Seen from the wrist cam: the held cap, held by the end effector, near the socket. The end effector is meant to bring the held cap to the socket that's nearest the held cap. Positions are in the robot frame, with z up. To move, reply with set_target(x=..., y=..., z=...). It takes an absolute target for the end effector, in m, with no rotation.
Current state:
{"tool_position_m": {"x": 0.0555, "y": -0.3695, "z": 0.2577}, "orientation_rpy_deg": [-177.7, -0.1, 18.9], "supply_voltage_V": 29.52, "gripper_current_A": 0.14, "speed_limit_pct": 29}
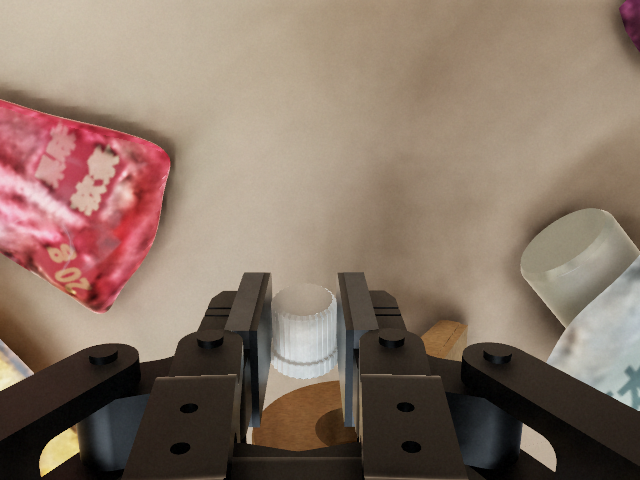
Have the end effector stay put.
set_target(x=0.0555, y=-0.3695, z=0.2577)
